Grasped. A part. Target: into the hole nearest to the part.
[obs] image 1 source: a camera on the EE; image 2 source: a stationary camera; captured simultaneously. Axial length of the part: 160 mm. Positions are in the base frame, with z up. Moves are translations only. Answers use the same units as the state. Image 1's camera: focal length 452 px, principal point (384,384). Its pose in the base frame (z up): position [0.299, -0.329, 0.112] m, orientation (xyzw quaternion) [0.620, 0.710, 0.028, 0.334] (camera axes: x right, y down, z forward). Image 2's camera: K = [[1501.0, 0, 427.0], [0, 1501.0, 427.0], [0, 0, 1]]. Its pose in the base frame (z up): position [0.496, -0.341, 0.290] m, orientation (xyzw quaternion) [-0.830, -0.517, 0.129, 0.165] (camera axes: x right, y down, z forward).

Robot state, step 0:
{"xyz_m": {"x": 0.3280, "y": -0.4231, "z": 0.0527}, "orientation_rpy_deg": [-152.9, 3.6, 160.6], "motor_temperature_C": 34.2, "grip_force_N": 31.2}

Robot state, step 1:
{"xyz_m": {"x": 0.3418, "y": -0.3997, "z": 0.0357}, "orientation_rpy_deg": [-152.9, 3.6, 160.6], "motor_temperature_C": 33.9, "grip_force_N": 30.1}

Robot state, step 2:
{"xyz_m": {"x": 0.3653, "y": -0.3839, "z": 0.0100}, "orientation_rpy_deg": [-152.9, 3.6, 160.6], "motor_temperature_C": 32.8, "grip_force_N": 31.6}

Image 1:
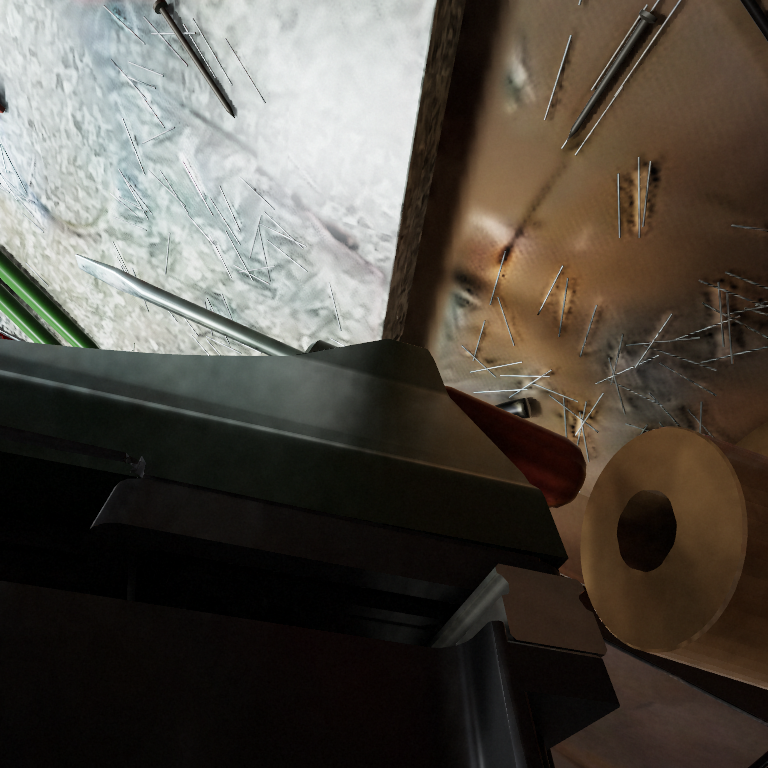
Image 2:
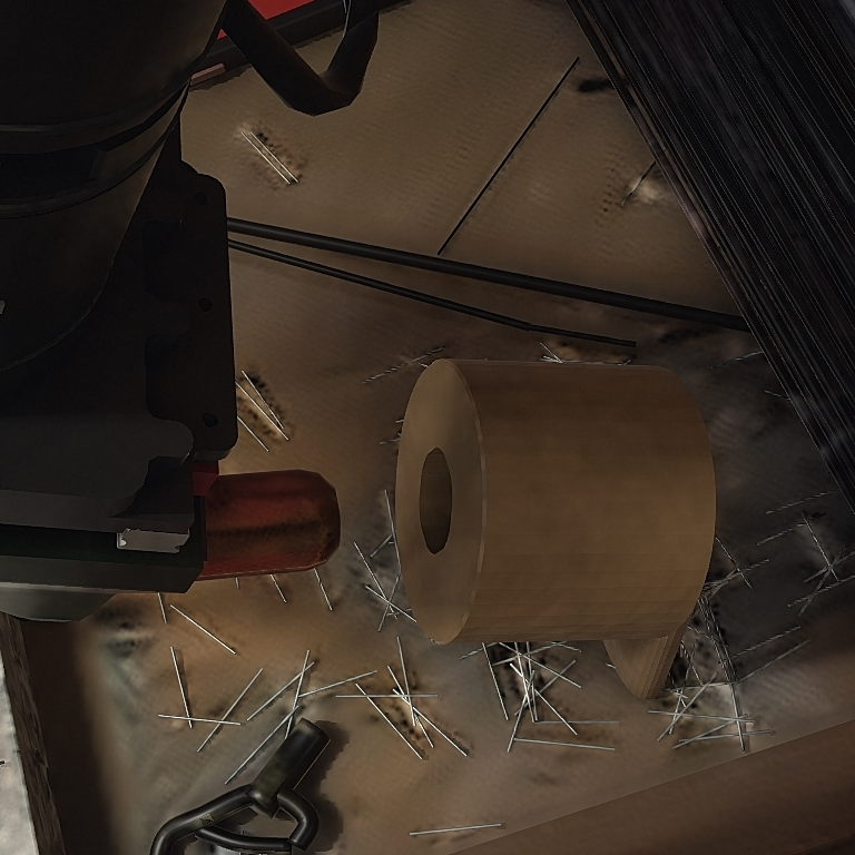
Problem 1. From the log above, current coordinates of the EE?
{"x": 0.3653, "y": -0.3839, "z": 0.0100}
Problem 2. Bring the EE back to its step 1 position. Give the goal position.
{"x": 0.3418, "y": -0.3997, "z": 0.0357}
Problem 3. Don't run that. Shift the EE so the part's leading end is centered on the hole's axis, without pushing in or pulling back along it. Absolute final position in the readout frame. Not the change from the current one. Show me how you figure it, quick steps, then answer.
Now at {"x": 0.3653, "y": -0.3839, "z": 0.0100}
Move by {"x": 0.0010, "y": 0.0027, "z": 0.0083}
x: 0.3653 + 0.0010 = 0.3663
y: -0.3839 + 0.0027 = -0.3812
z: 0.0100 + 0.0083 = 0.0183
=> {"x": 0.3663, "y": -0.3812, "z": 0.0183}
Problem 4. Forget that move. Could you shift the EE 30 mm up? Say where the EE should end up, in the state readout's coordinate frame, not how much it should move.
{"x": 0.3653, "y": -0.3839, "z": 0.0400}
